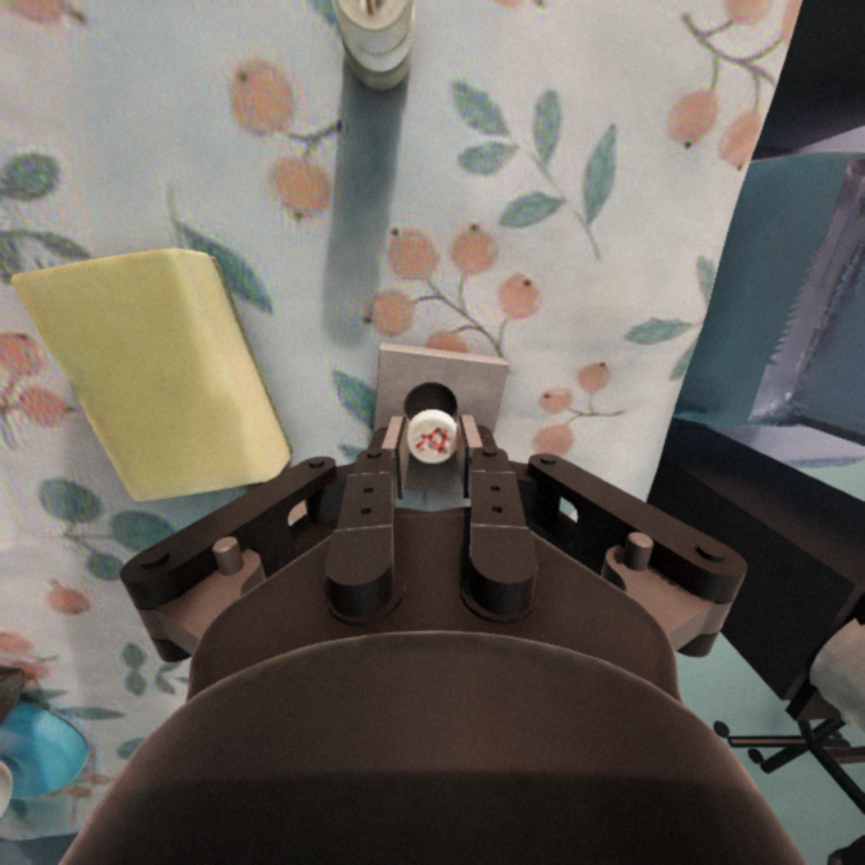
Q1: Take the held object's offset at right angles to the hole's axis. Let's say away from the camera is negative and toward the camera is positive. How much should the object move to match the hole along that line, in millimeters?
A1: +11 mm
